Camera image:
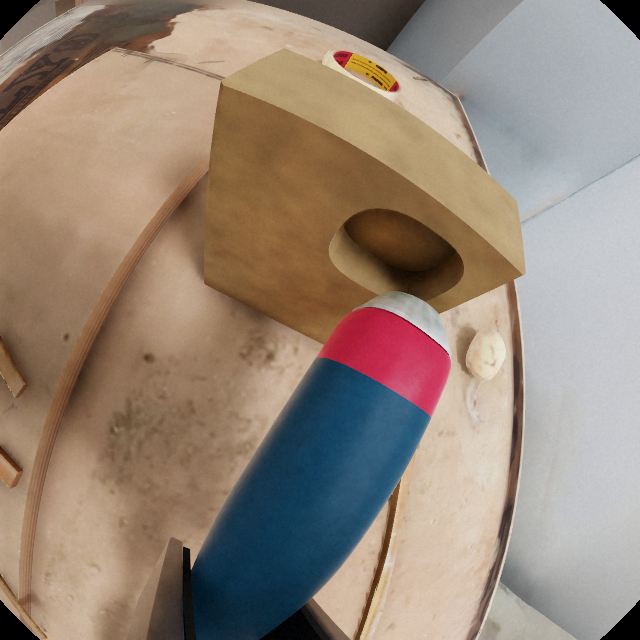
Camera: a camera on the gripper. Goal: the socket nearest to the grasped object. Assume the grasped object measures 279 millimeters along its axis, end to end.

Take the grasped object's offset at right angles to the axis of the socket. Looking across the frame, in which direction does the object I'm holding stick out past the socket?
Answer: To the right.

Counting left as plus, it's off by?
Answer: -7.9 mm

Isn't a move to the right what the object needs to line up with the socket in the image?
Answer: No

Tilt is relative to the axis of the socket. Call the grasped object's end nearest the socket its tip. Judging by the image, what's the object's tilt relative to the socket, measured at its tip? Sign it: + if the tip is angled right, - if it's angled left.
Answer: 11°

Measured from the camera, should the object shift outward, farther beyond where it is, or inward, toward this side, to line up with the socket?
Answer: Inward

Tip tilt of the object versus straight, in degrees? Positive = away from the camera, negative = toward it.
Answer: -6°
